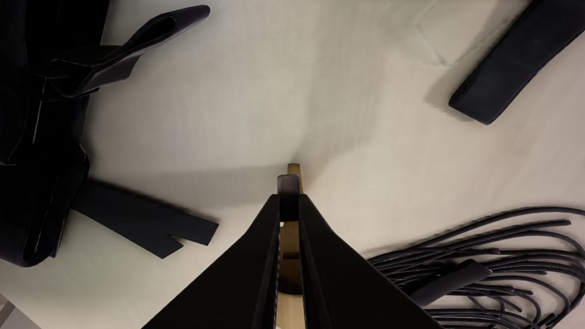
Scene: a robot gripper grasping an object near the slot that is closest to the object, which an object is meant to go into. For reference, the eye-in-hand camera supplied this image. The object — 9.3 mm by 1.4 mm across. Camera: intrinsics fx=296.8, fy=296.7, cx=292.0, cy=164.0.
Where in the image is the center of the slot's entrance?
(296, 255)

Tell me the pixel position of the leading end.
(289, 220)

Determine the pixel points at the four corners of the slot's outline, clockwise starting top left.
(282, 252), (310, 251), (310, 258), (282, 259)

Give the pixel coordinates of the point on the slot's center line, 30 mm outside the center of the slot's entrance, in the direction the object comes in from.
(295, 201)

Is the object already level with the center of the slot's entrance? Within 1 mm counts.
no

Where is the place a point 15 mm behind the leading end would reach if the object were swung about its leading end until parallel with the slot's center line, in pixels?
(288, 193)

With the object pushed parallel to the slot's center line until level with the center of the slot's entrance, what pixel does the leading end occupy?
(289, 237)

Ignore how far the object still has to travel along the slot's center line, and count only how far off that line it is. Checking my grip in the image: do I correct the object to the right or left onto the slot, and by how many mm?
Right, 2.5 mm

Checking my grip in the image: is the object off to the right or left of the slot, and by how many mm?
Left, 2.5 mm

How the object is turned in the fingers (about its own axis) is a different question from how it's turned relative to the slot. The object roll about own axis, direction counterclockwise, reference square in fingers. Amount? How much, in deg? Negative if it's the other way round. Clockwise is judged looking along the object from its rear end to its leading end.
2

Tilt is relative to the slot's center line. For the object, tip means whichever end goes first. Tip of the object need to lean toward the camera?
No

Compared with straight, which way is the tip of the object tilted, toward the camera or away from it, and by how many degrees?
Toward the camera, 17°

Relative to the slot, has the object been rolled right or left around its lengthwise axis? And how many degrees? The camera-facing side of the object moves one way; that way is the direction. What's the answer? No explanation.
2° right

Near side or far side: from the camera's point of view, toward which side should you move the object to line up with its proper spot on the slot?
Near side

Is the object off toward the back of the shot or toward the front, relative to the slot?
Toward the back

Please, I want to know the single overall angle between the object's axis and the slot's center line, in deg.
17
